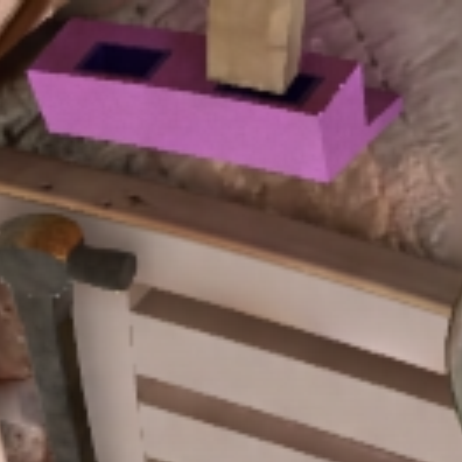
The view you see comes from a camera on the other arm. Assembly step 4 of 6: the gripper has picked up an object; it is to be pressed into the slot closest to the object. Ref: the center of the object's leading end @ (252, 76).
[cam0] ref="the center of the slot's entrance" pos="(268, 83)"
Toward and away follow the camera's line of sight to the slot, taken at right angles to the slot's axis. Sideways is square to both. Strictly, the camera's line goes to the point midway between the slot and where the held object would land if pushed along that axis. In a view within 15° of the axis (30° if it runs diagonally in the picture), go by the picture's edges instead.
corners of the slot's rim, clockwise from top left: (242, 64), (316, 78), (296, 103), (222, 89)
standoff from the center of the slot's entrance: 3 mm
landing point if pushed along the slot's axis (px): (253, 82)
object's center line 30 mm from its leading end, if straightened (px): (243, 20)

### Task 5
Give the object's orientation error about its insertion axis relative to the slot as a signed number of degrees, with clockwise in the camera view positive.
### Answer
-6°

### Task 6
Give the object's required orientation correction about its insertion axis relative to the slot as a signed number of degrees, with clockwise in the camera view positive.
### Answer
6°

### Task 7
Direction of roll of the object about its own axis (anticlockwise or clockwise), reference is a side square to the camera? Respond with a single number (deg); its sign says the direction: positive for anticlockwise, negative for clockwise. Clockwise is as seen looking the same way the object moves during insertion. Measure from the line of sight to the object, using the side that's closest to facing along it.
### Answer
-26

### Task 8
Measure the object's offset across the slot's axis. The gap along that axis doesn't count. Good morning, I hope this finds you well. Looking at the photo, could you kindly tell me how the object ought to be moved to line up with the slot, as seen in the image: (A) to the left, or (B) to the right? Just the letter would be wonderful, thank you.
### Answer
B

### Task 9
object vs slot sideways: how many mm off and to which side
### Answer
6 mm, left

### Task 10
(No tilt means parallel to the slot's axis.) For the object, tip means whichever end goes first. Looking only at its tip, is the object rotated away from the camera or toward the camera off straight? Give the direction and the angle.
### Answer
Away from the camera, 7°

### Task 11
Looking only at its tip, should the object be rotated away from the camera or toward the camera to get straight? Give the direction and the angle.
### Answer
Toward the camera, 7°
